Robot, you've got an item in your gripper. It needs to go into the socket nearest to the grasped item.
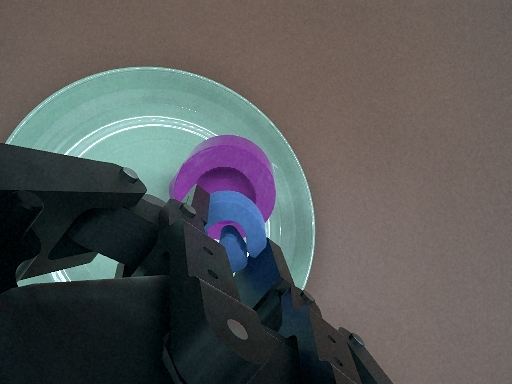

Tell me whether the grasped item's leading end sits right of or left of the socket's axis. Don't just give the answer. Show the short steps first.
Leading end at (227,224), socket at (225,195)
Gap along the axis ≈ 47.0 mm
Pushed straight in, it lands at (232,187)
Its miss has a component of 5.8 px right
Scale that way ≈ 1.89 px/mm
Offset = 5.8 / 1.89 = 3.1 mm
Final answer: Right

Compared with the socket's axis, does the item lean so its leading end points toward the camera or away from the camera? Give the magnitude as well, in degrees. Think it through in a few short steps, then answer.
If it were straight, the item would be seen about 25° from end-on
It's seen about 25° from end-on
Its rear end leans 25 - 25 = 0°
Final answer: 0°

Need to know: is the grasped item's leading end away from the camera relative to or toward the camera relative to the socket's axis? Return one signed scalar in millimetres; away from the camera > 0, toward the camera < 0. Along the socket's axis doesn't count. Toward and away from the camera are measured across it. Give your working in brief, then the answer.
Leading end at (227,224), socket at (225,195)
Gap along the axis ≈ 47.0 mm
Pushed straight in, it lands at (232,187)
Its miss has a component of 9.0 px toward the camera
Scale that way ≈ 1.77 px/mm
Offset = 9.0 / 1.77 = 5.1 mm
Final answer: -5.1

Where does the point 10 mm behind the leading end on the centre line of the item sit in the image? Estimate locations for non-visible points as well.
(225,235)

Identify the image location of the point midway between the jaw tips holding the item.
(222,234)

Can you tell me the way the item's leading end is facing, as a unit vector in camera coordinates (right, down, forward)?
[-0.01, -0.34, 0.94]

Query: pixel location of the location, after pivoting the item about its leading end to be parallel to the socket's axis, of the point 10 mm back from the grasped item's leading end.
(225,235)
